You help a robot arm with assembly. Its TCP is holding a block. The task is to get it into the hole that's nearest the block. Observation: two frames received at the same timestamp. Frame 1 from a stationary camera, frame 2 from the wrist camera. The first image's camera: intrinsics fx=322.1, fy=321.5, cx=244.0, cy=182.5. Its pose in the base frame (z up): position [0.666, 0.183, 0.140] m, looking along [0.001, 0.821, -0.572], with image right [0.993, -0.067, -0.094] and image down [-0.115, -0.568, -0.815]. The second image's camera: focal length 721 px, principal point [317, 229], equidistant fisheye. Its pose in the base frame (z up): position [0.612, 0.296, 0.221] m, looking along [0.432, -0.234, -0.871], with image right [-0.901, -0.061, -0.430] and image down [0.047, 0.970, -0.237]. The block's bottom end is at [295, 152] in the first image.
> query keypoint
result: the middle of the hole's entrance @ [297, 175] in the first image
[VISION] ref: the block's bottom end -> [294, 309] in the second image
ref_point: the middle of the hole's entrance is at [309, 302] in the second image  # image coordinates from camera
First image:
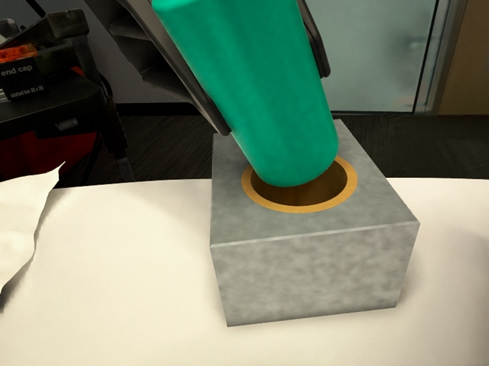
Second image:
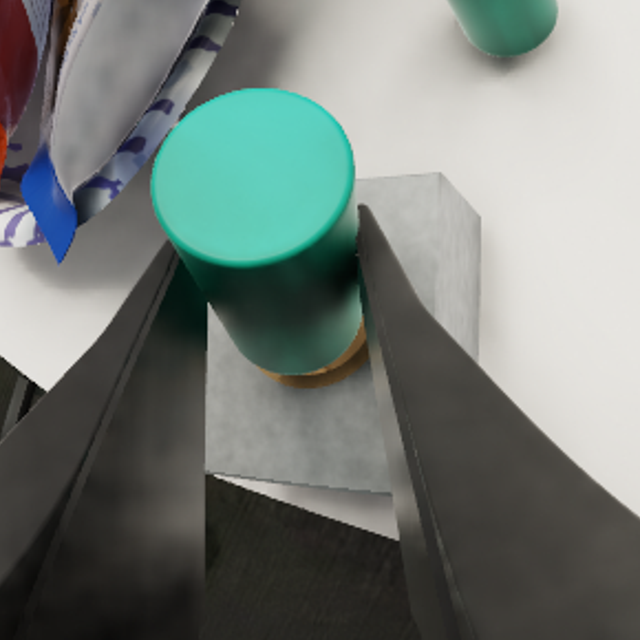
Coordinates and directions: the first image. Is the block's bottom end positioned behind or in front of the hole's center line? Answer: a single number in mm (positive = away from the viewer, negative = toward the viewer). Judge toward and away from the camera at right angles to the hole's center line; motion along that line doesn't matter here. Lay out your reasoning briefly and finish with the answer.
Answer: The first image: leading end at [295, 152], hole at [297, 175]
The second image: leading end at [294, 309], hole at [309, 302]
Let g be the gap along the axis, d the offset away from the first image's camera, and s the offset to the right in the first image
s ≈ -0.8 mm
In the first image it looks 7.9 mm out along the axis: 0.83 g + 0.56 d = 7.9
In the second image it looks 2.6 mm across the axis (down is positive): 1.0 d + 0.1 s = 2.6
Solving: g = 7.7 mm, d = 2.7 mm
Answer: 2.7
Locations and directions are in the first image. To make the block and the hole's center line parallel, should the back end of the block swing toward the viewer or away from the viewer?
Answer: away
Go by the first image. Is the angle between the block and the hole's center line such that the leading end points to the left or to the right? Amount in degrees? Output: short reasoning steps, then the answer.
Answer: Leading end at [295, 152]
30 mm back along its center line: [262, 80]
If it were straight, that would be at [294, 61]
The difference has a component of 31.5 px to the left
At about 3.6 px/mm, that's 31.5 / 3.6 = 8.8 mm
Its back end leans asin(8.8 / 30) = 17° that way, so its leading end points to the right
Answer: 17° right
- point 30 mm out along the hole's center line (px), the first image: [297, 91]
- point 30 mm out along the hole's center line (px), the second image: [240, 278]
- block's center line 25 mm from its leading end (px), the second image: [279, 265]
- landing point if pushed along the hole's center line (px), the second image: [309, 314]
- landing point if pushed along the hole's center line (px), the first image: [295, 171]
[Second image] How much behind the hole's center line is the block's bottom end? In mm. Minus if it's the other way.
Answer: -1.0
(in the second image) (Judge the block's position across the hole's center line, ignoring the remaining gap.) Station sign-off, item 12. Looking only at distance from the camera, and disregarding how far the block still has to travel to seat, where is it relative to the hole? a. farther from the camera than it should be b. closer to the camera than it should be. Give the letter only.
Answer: b
